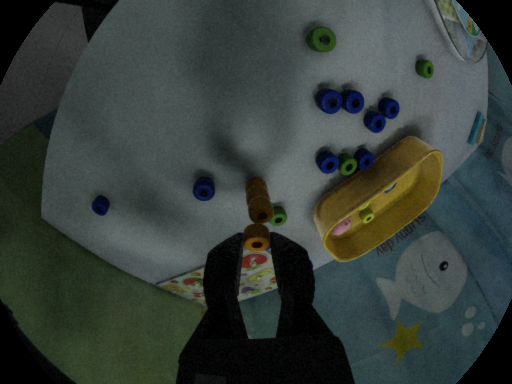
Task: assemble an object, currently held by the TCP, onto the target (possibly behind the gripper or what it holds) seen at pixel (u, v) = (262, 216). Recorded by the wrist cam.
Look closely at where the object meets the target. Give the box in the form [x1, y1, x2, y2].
[190, 170, 290, 270]
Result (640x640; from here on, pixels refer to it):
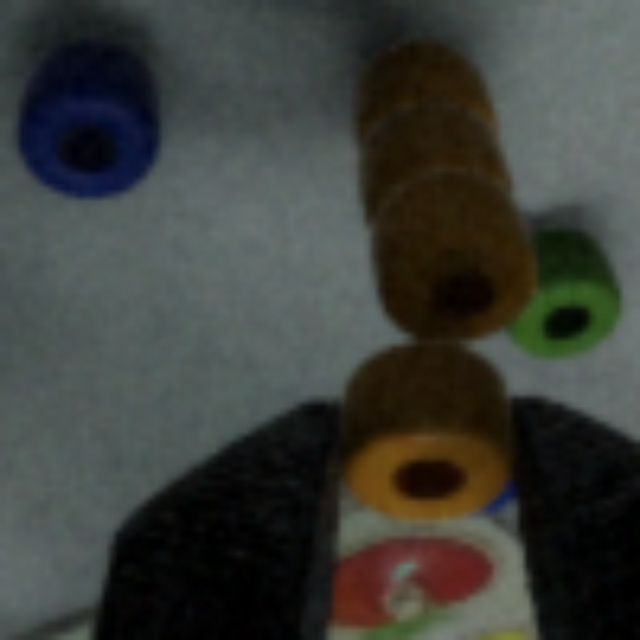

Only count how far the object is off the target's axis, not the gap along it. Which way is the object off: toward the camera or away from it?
Away from the camera, 7.5 mm.

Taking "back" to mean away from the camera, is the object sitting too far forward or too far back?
too far back

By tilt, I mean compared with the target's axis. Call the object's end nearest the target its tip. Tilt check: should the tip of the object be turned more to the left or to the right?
left

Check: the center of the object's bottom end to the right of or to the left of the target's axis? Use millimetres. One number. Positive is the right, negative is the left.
-9.3

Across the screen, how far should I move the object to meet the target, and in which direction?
9.3 mm to the right
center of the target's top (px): (461, 297)
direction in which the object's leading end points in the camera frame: [-0.03, -0.63, 0.77]
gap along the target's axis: 11.4 mm
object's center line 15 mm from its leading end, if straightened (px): (439, 459)
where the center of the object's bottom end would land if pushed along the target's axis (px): (415, 337)
